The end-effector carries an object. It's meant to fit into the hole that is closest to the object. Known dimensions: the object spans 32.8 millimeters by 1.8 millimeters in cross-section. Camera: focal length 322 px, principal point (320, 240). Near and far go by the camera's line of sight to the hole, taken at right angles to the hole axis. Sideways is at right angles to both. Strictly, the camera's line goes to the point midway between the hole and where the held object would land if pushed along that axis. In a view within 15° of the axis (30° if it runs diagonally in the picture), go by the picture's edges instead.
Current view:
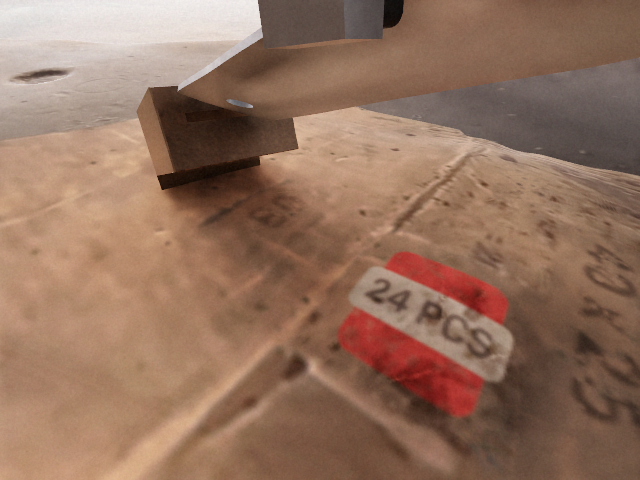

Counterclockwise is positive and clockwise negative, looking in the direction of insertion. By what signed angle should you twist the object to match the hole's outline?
+21°
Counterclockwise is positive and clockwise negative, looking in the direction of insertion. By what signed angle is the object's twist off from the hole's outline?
-21°
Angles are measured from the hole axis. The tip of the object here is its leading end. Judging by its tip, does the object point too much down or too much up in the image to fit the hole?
up
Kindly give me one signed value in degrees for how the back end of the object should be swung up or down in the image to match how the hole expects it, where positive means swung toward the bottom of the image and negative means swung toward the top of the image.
-4°
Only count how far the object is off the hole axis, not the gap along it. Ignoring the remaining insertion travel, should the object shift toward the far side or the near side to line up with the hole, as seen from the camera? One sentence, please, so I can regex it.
It should shift toward the far side.
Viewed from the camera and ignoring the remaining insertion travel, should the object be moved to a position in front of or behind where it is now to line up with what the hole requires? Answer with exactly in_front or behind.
behind
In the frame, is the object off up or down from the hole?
up
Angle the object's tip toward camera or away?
toward
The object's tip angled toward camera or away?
away
